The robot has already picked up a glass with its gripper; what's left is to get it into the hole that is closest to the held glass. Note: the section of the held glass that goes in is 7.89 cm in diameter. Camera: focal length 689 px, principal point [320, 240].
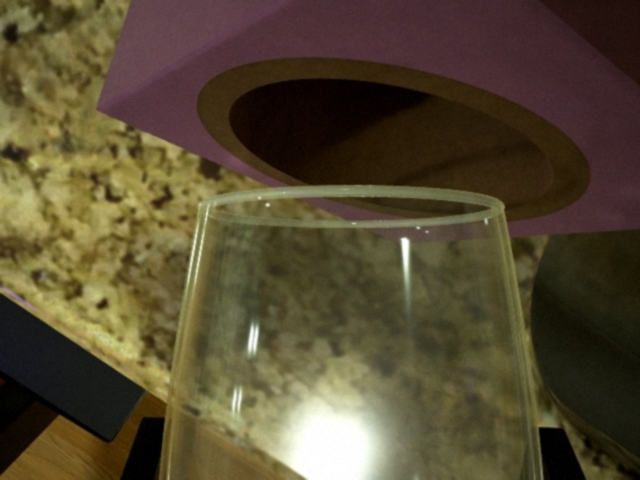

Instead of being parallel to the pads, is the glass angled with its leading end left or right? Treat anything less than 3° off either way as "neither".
neither
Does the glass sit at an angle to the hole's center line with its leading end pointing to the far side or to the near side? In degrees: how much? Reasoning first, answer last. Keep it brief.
If it were straight, the glass would be seen about 74° from end-on
It's seen about 83° from end-on
Its rear end leans 83 - 74 = 9° to the far side, so its leading end points to the near side
Answer: 9° to the near side
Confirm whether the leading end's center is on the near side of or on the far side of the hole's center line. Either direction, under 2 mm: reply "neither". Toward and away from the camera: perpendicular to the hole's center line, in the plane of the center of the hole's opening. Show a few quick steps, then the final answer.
Leading end at [349, 206], hole at [385, 159]
Gap along the axis ≈ 16.9 mm
Pushed straight in, it lands at [365, 139]
Its miss has a component of 15.2 px to the near side
Scale that way ≈ 1.52 px/mm
Offset = 15.2 / 1.52 = 10.0 mm
Answer: Near side
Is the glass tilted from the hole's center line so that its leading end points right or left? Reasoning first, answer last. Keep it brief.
Leading end at [349, 206]
50 mm back along its center line: [349, 428]
If it were straight, that would be at [299, 427]
The difference has a component of 50.0 px right
At about 4.59 px/mm, that's 50.0 / 4.59 = 10.9 mm
Its rear end leans asin(10.9 / 50) = 13° that way, so its leading end points left
Answer: Left
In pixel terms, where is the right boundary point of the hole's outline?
[544, 193]
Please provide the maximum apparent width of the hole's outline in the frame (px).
330
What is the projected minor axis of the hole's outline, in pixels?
120
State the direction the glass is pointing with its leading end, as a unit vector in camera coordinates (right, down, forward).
[0.00, -1.00, 0.07]
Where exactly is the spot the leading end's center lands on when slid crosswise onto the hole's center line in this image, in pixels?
[371, 223]
